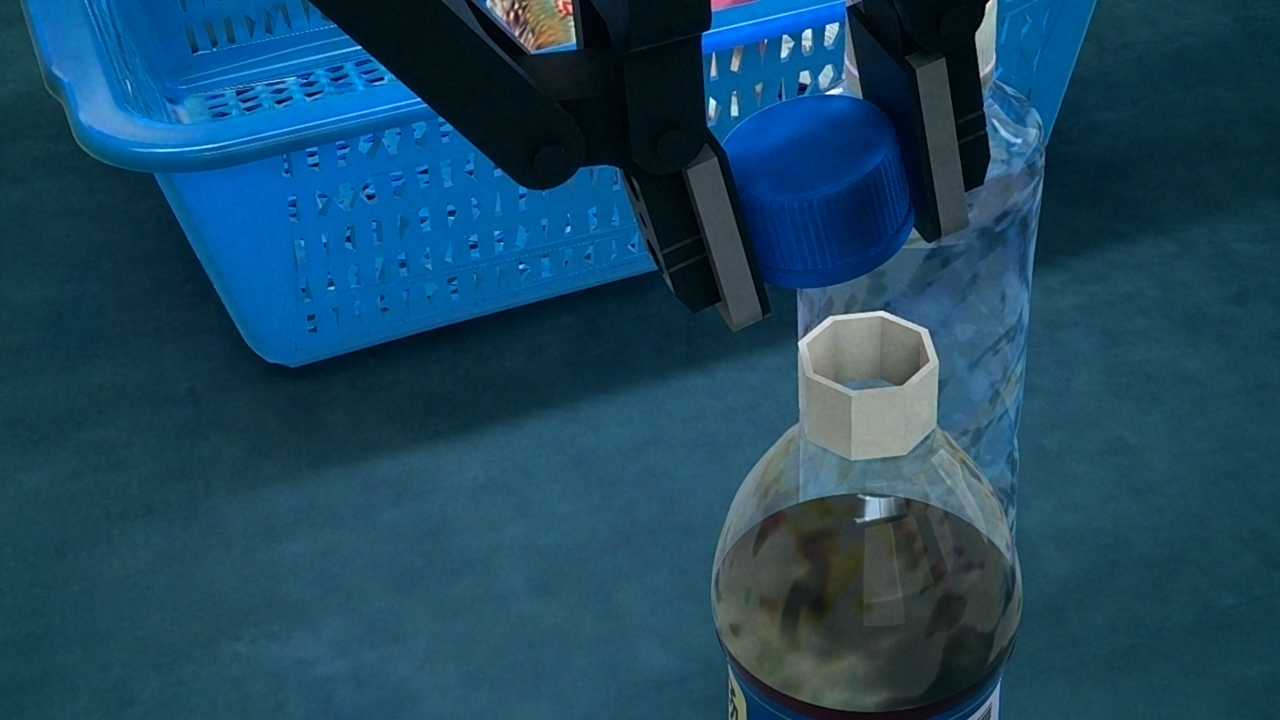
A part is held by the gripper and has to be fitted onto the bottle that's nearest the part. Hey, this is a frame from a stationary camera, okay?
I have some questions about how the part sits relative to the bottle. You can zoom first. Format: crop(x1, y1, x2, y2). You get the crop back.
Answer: crop(510, 40, 1030, 560)
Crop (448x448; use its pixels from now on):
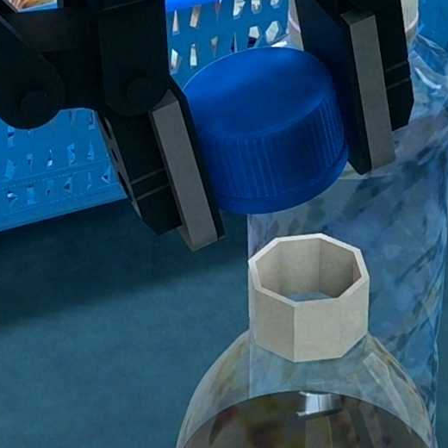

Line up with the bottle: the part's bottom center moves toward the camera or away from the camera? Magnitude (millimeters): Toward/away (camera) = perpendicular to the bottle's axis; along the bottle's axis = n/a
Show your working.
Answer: Bottom at (270, 163), bottle at (307, 269)
Gap along the axis ≈ 28.8 mm
Pushed straight on, it lands at (270, 280)
Its miss has a component of 11.6 px toward the camera
Scale that way ≈ 2.98 px/mm
Offset = 11.6 / 2.98 = 3.9 mm
Answer: Away, 3.9 mm

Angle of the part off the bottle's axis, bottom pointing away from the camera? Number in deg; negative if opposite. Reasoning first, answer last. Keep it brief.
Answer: Bottom at (270, 163)
10 mm back along its center line: (260, 122)
If it were straight, that would be at (269, 119)
The difference has a component of 2.0 px toward the camera
At about 2.84 px/mm, that's 2.0 / 2.84 = 0.7 mm
Its top leans asin(0.7 / 10) = 4° that way, so its bottom points away from the camera
Answer: 4

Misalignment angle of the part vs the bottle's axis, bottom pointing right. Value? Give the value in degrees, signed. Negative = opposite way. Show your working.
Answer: Bottom at (270, 163)
10 mm back along its center line: (260, 122)
If it were straight, that would be at (269, 119)
The difference has a component of 9.4 px left
At about 5.28 px/mm, that's 9.4 / 5.28 = 1.8 mm
Its top leans asin(1.8 / 10) = 10° that way, so its bottom points right
Answer: 10
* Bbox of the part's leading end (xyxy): [192, 115, 348, 215]
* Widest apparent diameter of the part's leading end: 158 px
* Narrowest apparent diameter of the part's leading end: 95 px
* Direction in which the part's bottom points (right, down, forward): [0.25, 0.73, 0.63]
